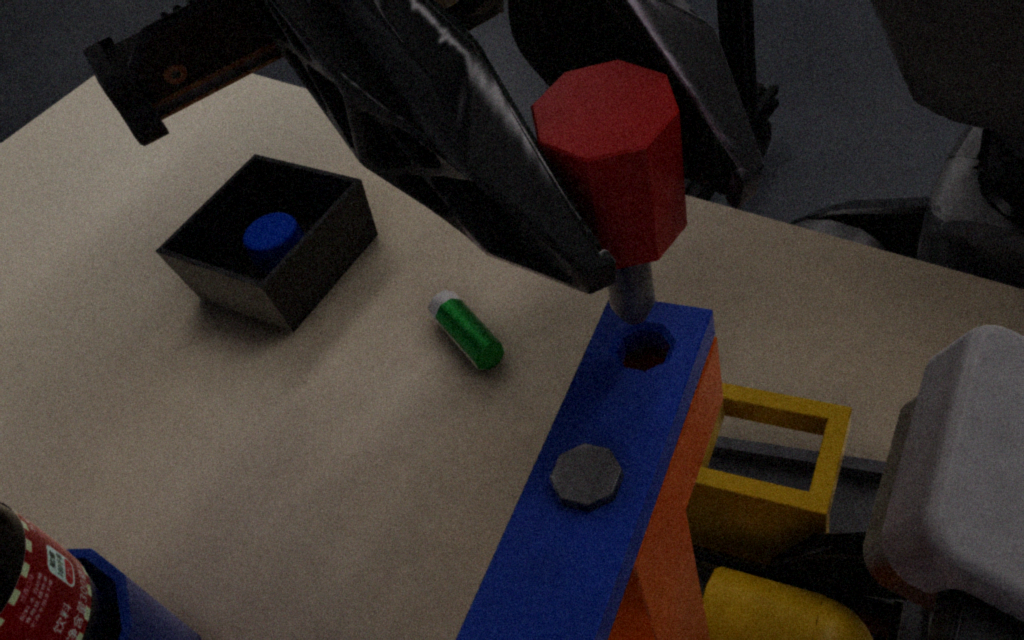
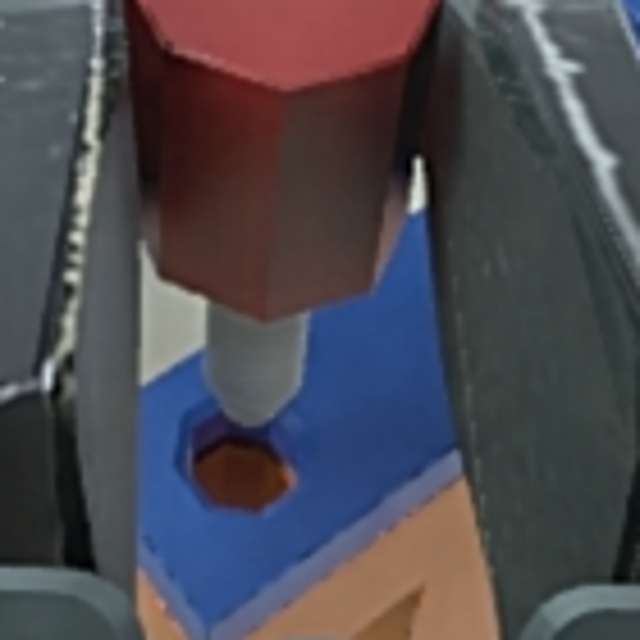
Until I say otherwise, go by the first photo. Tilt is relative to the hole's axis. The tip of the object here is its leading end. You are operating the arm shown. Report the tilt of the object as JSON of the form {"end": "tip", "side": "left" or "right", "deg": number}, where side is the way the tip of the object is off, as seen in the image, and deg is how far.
{"end": "tip", "side": "left", "deg": 2}

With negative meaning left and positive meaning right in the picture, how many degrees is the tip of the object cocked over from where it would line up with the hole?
-2°

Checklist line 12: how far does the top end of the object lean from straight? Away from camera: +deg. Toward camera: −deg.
-5°

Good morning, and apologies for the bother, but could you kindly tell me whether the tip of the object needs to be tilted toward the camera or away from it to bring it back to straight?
Toward
